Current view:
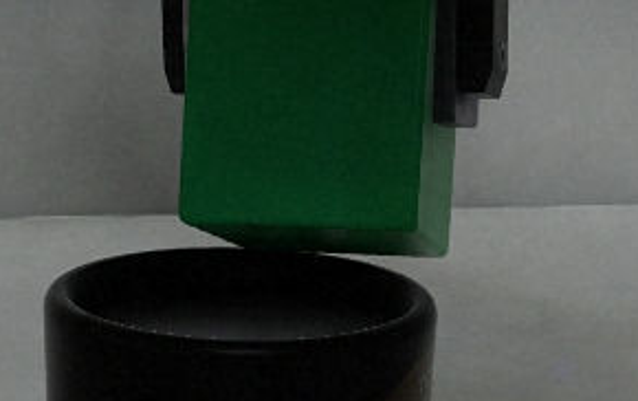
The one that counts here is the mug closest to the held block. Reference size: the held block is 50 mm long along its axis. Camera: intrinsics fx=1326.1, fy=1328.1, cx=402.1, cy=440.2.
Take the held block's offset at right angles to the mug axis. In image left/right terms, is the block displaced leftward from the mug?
No

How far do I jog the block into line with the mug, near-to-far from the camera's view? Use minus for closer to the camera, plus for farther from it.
+5.1 mm

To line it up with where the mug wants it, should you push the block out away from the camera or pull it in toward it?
Push out

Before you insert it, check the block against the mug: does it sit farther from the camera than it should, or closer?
Closer

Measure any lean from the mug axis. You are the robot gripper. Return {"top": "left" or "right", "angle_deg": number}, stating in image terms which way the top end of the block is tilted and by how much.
{"top": "right", "angle_deg": 2}

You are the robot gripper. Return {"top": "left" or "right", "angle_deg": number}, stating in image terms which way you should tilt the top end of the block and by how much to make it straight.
{"top": "left", "angle_deg": 2}

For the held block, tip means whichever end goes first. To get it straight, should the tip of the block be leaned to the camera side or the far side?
Lean it 19° to the far side.

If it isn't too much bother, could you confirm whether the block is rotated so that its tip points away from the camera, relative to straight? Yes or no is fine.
No
